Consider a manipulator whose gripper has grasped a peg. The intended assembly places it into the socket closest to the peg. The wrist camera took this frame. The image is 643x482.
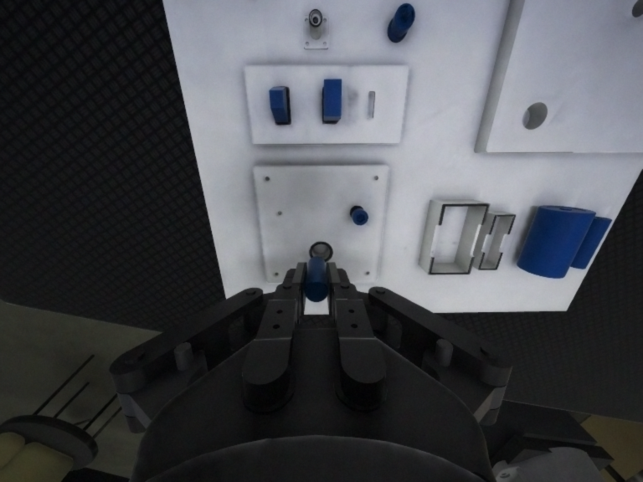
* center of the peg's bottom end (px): [316, 264]
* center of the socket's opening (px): [320, 252]
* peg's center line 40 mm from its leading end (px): [316, 285]
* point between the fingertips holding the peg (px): [316, 277]
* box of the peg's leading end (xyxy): [307, 256, 325, 272]
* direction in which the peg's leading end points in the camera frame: [-0.02, -0.26, 0.97]
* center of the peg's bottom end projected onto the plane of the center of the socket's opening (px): [316, 257]
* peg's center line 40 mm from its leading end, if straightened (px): [316, 290]

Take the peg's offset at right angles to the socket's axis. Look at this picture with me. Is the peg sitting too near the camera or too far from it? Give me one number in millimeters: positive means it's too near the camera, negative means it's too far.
-5.4 mm

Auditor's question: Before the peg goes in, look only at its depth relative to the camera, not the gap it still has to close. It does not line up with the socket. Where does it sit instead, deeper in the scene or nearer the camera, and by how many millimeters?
Deeper in the scene, 5.4 mm

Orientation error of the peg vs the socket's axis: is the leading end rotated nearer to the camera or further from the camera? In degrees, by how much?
further, 6 degrees

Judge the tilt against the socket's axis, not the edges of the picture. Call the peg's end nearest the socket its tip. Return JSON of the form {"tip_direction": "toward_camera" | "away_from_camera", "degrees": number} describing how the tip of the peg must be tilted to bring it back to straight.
{"tip_direction": "toward_camera", "degrees": 6}

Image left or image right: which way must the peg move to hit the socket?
Image right

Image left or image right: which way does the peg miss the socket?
Image left

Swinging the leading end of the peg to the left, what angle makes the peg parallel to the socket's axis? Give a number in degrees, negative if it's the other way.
0
